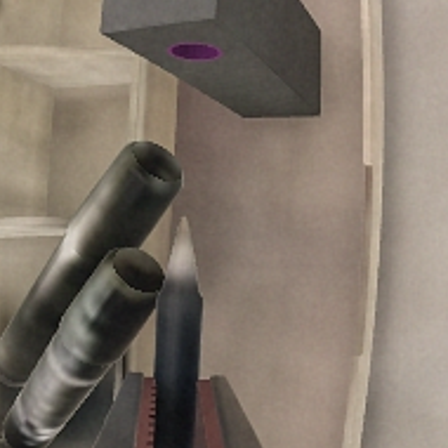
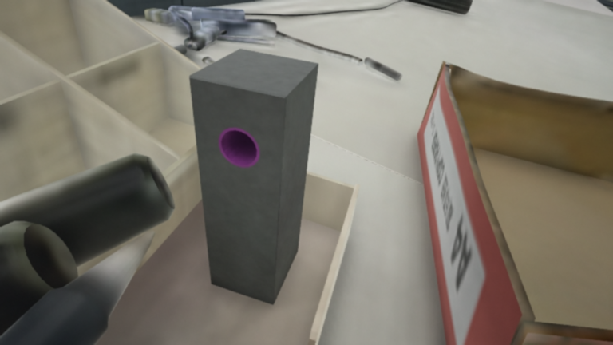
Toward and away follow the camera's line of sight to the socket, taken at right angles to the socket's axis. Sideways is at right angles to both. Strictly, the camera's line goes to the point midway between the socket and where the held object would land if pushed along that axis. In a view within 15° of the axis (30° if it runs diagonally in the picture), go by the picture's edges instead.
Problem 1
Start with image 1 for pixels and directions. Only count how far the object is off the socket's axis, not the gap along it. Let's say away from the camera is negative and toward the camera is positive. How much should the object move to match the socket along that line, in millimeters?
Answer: -3 mm
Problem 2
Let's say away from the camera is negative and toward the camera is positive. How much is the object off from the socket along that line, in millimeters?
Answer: +3 mm
